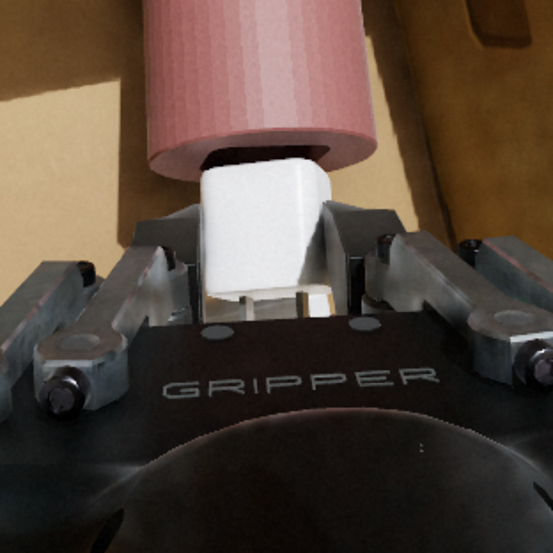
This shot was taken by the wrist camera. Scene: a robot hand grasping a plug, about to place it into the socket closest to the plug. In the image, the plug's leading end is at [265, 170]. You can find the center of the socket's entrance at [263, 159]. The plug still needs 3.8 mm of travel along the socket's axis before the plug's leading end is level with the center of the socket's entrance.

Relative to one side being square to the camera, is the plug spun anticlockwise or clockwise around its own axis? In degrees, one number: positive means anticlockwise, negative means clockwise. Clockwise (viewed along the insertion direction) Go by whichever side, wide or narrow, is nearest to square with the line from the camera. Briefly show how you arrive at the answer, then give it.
Across its leading end, its midline runs from [211, 176] to [321, 164]
Square to the camera, that would run from [209, 174] to [322, 166]
So it's rolled about 14° anticlockwise
Final answer: 14
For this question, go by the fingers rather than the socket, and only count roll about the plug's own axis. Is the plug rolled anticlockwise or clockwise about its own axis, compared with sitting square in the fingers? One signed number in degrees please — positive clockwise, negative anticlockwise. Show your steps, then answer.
Across its leading end, its midline runs from [211, 176] to [321, 164]
Square in the fingers, that would run from [209, 173] to [322, 167]
So it's rolled about 17° anticlockwise
Final answer: -17
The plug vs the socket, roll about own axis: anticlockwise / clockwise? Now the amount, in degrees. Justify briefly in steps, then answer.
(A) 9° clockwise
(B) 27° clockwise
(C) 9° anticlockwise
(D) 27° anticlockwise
Across its leading end, its midline runs from [211, 176] to [321, 164]
Matched to the socket, that would run from [209, 171] to [320, 169]
So it's rolled about 27° anticlockwise
Final answer: D
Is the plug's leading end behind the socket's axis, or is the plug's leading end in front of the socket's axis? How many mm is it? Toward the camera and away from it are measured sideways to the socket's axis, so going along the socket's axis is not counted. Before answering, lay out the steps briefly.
Leading end at [265, 170], socket at [263, 159]
Gap along the axis ≈ 3.8 mm
Pushed straight in, it lands at [264, 154]
Its miss has a component of 4.8 px toward the viewer
Scale that way ≈ 0.94 px/mm
Offset = 4.8 / 0.94 = 5.1 mm
Final answer: 5.1 mm in front
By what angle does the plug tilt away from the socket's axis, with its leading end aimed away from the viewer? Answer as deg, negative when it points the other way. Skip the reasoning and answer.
-1
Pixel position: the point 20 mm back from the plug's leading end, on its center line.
[271, 259]
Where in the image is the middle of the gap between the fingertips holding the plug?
[259, 212]
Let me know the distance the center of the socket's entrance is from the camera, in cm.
24.0 cm
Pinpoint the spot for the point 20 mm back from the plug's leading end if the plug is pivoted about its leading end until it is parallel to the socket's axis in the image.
[272, 259]
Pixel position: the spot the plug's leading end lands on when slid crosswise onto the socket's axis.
[264, 175]
